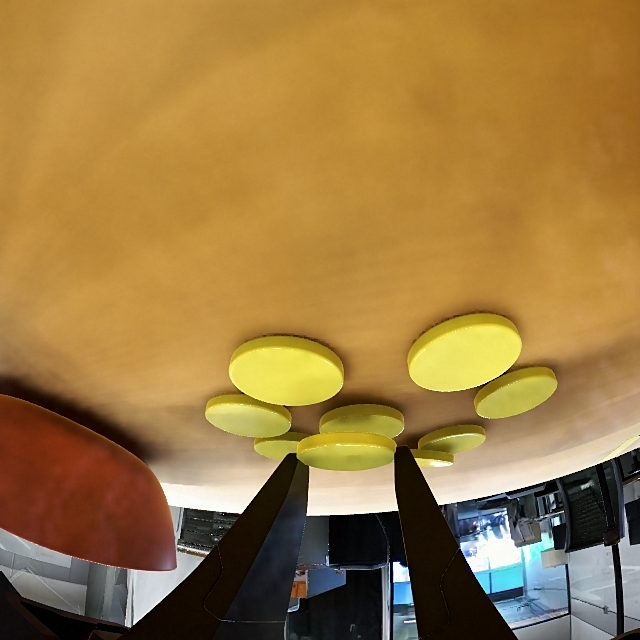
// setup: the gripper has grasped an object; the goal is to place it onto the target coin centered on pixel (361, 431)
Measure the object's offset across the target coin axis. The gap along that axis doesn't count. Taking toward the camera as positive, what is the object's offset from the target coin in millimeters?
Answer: 12.8 mm

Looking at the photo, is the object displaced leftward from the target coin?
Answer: Yes
